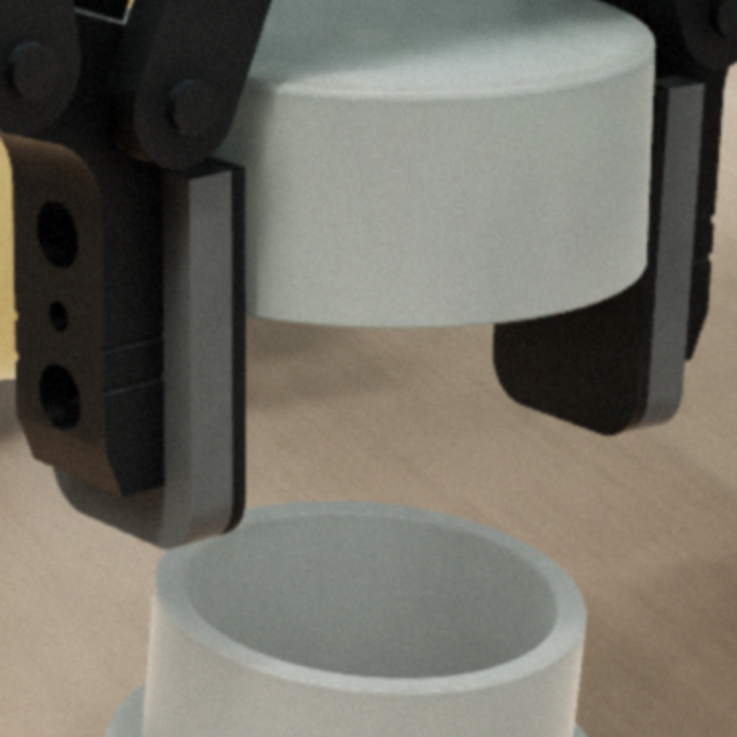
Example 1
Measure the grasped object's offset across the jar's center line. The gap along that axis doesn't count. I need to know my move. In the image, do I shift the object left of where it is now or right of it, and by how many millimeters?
Right of it, 2 mm

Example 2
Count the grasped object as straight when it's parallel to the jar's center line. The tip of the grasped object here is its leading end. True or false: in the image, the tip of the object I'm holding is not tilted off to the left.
True

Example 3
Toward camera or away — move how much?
4 mm toward the camera.

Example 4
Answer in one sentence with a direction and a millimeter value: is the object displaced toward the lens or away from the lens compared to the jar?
It is displaced 4 mm away from the lens.

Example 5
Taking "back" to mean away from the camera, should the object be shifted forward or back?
forward

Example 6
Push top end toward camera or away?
toward
